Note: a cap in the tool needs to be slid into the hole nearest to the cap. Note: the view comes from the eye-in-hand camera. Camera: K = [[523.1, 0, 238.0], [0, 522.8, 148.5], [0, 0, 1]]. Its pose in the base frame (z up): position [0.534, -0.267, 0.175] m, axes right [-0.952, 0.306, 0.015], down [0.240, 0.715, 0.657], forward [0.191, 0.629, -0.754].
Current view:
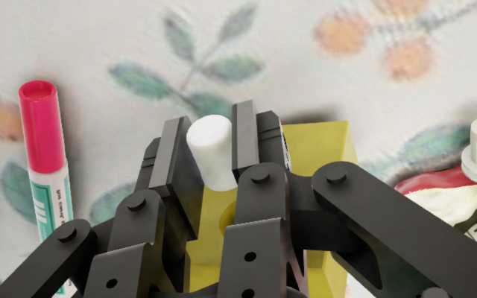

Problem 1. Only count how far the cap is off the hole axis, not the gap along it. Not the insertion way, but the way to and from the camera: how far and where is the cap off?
3.6 mm too far from the camera

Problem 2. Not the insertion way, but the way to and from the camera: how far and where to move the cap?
3.6 mm closer to the camera

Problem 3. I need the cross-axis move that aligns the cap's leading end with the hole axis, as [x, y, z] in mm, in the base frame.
[-0.8, 0.0, 3.5]

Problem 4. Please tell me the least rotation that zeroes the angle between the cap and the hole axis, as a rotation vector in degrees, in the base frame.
[3, 0, 1]

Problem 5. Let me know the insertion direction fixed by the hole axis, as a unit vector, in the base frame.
[0.00, 1.00, 0.00]

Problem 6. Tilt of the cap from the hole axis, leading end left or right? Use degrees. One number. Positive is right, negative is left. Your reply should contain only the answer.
-0.2

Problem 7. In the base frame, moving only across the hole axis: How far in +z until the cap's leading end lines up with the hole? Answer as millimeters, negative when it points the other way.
3.5

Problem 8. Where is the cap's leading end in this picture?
(227, 171)

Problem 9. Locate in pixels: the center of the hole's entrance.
(248, 218)

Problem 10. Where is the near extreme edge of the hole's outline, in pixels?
(257, 239)

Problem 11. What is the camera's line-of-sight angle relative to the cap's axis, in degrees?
45.8 deg

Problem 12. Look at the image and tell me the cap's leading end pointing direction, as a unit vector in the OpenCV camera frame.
[0.28, 0.68, 0.67]

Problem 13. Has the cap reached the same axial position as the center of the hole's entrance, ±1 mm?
no

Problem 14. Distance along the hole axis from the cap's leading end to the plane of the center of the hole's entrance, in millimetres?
20.2 mm

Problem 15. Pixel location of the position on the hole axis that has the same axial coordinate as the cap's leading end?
(229, 178)

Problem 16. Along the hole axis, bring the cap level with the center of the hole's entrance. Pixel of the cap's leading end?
(245, 211)

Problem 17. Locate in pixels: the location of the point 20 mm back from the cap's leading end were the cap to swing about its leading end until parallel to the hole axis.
(206, 126)

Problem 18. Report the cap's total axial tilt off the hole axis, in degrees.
3.5 deg
